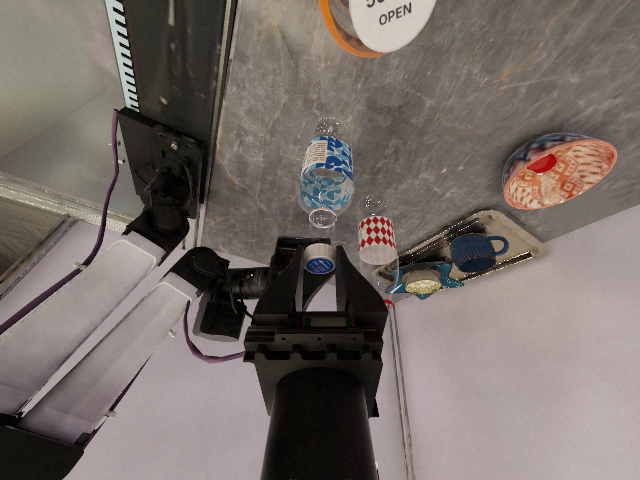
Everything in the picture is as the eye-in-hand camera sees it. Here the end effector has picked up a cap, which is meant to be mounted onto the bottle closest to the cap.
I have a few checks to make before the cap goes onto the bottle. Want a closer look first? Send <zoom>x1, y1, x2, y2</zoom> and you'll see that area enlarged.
<zoom>270, 190, 370, 290</zoom>
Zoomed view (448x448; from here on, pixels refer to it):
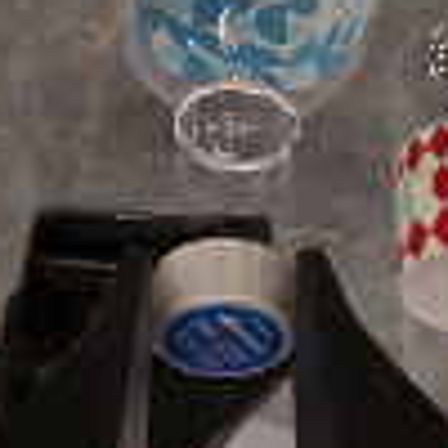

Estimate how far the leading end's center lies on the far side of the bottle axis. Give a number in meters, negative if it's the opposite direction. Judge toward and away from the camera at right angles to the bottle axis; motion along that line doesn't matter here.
-0.0001

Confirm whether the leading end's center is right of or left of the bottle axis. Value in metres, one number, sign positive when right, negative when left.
0.0001

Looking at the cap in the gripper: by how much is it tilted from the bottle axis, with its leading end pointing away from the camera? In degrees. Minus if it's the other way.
3.6

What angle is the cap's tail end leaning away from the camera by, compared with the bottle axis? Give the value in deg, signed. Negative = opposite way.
-3.6

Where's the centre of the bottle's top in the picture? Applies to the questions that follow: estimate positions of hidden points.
[232, 180]

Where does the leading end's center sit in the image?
[223, 282]

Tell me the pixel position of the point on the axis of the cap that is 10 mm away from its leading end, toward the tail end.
[223, 321]

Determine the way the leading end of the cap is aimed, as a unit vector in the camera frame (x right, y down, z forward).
[0.00, -0.76, 0.64]

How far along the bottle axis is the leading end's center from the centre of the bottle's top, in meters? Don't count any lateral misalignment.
0.0283 m

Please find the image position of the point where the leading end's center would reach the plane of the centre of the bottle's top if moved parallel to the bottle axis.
[232, 180]

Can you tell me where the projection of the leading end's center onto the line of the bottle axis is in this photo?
[223, 283]
